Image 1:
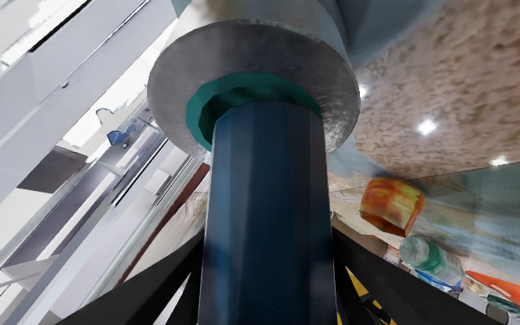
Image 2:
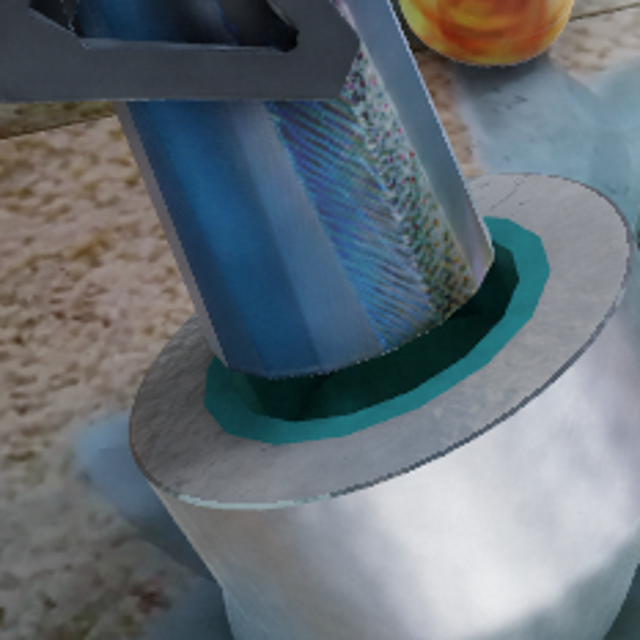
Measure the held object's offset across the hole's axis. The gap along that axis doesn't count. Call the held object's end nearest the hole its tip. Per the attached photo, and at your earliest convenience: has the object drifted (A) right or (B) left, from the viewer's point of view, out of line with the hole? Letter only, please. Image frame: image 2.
B

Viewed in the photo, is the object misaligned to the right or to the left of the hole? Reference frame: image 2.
Left

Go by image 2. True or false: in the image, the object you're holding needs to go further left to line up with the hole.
False

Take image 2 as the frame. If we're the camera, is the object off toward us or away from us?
away from us

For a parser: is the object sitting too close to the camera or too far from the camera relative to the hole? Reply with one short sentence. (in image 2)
It is too far from the camera.

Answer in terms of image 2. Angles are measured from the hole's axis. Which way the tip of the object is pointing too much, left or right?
It points too much to the left.

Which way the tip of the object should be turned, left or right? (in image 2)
It should be turned to the right.

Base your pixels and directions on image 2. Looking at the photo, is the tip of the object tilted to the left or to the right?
To the left.
